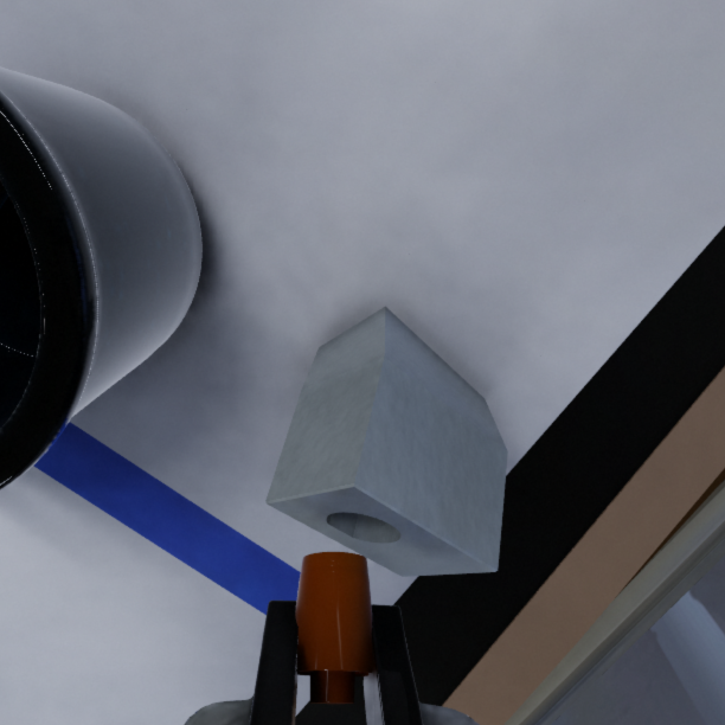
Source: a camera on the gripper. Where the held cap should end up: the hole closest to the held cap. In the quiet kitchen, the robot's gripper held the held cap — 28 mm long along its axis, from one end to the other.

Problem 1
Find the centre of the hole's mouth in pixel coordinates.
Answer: (363, 528)
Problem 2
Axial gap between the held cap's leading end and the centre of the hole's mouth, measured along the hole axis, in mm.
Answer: 10 mm
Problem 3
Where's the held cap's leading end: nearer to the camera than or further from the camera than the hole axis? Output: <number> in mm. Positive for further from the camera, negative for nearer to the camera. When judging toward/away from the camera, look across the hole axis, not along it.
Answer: -4
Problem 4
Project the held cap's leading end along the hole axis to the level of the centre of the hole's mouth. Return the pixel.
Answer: (344, 517)
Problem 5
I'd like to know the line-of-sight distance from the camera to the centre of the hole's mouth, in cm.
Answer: 15.8 cm
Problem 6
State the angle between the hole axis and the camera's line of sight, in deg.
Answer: 72
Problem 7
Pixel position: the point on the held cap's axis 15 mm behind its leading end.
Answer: (333, 631)
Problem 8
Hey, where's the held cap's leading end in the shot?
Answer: (334, 559)
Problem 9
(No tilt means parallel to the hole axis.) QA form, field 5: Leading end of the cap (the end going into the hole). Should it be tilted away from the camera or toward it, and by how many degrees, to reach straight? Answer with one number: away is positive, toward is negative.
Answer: 3°
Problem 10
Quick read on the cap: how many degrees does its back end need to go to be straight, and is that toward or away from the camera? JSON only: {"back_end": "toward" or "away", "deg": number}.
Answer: {"back_end": "toward", "deg": 3}
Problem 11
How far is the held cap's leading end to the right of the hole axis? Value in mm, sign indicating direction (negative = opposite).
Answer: -5
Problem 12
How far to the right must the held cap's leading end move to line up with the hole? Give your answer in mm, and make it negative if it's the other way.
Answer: 5
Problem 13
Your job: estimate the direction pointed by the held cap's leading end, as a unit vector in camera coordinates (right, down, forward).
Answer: [0.01, -0.84, 0.54]
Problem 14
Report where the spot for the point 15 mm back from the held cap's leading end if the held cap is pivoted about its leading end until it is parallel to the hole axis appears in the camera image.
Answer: (318, 628)
